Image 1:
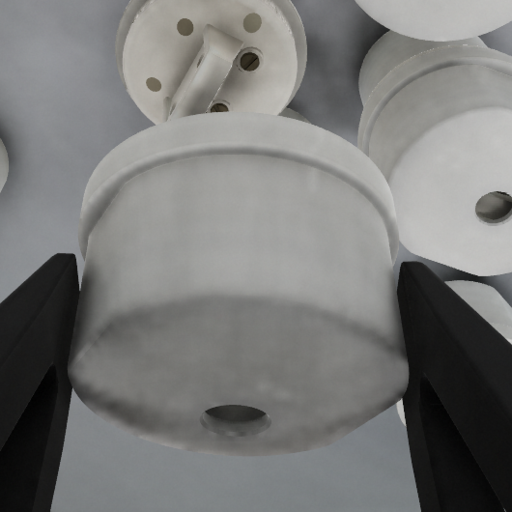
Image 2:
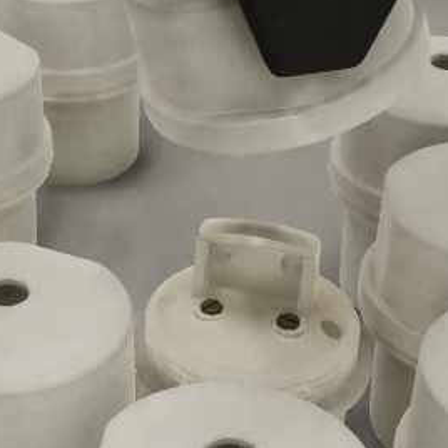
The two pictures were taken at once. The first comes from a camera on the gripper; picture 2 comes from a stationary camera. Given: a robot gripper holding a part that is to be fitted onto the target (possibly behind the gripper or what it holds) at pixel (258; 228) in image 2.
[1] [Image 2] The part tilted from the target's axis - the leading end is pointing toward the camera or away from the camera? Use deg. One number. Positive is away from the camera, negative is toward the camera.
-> +5
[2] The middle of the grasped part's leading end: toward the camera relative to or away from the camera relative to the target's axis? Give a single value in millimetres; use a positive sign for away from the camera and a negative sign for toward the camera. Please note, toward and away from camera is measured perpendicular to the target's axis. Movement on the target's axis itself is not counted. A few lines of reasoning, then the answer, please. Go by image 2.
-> Image 2: leading end at [283, 69], target at [258, 228]
Image 1: leading end at [237, 218], target at [195, 103]
Let g be the gap along the axis, d the offset away from image 2's camera, and s the offset to the right in image 2
s ≈ 2.8 mm
In image 2 it looks 28.1 mm out along the axis: 0.84 g + 0.55 d = 28.1
In image 1 it looks 9.3 mm across the axis (right is positive): -0.98 d + 0.18 s = 9.3
Solving: g = 39.3 mm, d = -9.0 mm
So: -9.0
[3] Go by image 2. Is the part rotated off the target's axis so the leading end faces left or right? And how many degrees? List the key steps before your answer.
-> Leading end at [283, 69]
10 mm back along its center line: [270, 21]
If it were straight, that would be at [286, 17]
The difference has a component of 15.7 px left
At about 5.91 px/mm, that's 15.7 / 5.91 = 2.7 mm
Its tail end leans asin(2.7 / 10) = 16° that way, so its leading end points right
So: right, 16°
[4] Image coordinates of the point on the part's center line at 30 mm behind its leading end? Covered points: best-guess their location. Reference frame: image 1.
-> [235, 411]
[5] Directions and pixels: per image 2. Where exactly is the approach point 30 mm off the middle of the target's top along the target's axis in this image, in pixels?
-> [266, 92]
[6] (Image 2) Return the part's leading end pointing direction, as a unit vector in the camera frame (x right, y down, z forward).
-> [0.32, 0.79, 0.53]
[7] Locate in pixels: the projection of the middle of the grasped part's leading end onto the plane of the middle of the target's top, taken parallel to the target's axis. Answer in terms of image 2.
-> [271, 254]
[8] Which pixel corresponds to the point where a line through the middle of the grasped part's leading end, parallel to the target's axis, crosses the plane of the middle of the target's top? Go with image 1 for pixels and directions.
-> [238, 103]
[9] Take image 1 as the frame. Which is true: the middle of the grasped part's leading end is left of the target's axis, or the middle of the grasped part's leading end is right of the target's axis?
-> right
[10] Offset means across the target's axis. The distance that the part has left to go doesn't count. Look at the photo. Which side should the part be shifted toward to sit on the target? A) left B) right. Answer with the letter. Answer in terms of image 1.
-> A
